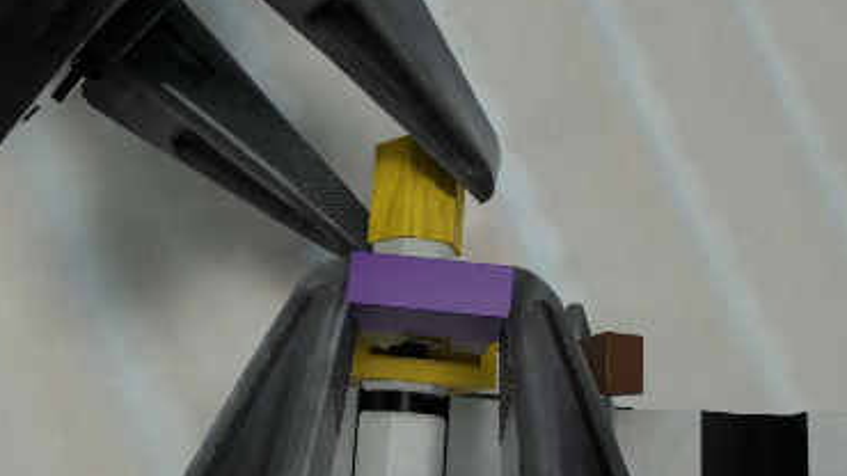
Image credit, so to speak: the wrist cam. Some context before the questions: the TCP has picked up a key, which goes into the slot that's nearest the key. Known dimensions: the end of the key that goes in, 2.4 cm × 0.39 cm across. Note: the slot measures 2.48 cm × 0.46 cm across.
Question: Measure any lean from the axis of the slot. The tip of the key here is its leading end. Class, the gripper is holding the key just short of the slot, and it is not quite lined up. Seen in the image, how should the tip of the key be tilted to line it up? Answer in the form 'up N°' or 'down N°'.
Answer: up 10.2°
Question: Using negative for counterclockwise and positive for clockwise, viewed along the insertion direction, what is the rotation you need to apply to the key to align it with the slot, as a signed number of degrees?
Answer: -2.2°
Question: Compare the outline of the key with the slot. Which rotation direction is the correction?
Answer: Counterclockwise
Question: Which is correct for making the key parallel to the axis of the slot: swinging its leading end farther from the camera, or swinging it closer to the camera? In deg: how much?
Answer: Closer, 14.5°
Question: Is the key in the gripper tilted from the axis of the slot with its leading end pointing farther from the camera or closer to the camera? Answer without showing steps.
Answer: Farther
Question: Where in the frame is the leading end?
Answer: x=426, y=342
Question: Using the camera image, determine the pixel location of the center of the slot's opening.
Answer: x=427, y=347
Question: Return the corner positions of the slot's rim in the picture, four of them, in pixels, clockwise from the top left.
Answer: x=370, y=325, x=483, y=339, x=481, y=368, x=368, y=356
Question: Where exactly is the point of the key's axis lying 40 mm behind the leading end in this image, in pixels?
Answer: x=429, y=288
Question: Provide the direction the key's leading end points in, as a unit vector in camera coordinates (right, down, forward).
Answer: [0.00, 0.24, 0.97]
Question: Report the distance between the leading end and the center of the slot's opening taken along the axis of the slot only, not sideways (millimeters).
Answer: 6 mm
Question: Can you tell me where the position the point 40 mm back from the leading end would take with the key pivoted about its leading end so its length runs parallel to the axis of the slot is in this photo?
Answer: x=509, y=309
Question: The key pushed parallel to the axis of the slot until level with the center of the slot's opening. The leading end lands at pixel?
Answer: x=417, y=345
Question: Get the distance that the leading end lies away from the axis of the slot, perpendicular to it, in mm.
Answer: 2 mm
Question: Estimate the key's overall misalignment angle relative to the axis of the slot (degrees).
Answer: 17.7°
